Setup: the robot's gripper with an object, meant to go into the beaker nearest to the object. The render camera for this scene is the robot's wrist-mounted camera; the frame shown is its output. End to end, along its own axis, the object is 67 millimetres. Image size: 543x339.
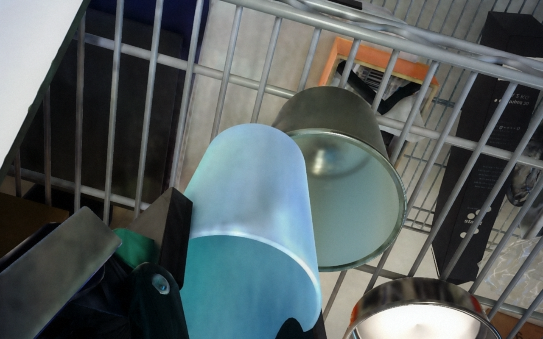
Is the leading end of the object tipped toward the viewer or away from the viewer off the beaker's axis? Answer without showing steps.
Toward

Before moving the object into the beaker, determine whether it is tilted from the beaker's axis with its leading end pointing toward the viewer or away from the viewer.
Toward

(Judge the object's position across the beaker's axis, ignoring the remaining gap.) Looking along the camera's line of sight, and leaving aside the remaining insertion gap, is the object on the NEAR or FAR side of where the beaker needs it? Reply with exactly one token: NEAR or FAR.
NEAR

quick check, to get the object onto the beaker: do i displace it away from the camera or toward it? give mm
away from the camera, 21.6 mm

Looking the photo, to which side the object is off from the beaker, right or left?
Left

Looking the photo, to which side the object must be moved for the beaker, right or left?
Right
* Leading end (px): (255, 165)
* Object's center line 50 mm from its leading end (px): (240, 257)
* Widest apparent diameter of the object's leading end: 101 px
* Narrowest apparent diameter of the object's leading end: 83 px
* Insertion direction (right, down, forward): [0.14, -0.53, 0.84]
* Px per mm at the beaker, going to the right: 2.3
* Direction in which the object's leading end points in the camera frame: [0.07, -0.58, 0.81]
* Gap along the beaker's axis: 10.6 mm
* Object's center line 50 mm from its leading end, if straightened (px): (227, 249)
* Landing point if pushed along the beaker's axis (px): (259, 152)
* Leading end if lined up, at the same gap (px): (315, 223)
